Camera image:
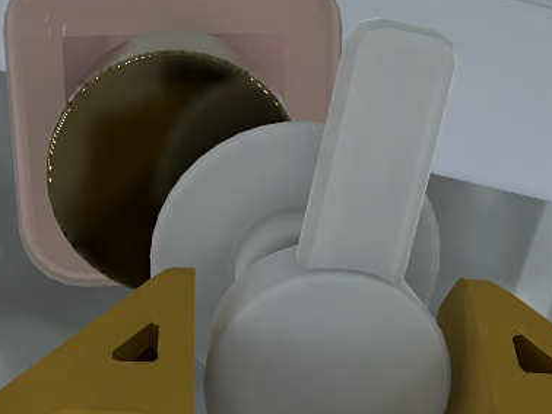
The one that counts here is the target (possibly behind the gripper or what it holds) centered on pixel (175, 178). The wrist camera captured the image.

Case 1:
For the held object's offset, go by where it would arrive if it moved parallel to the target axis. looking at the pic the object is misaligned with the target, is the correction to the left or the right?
to the left
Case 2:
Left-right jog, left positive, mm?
16.4 mm
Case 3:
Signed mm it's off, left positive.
-16.4 mm
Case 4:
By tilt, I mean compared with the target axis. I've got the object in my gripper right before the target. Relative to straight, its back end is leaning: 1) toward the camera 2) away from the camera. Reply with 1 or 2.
2
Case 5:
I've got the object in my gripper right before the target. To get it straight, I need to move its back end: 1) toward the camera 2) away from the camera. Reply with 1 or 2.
1
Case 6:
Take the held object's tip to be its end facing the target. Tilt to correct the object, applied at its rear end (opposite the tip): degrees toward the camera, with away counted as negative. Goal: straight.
2°
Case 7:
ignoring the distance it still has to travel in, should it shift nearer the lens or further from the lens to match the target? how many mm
nearer the lens, 9.3 mm
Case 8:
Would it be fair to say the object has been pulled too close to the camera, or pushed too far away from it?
pushed
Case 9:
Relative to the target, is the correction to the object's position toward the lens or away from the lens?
Toward the lens
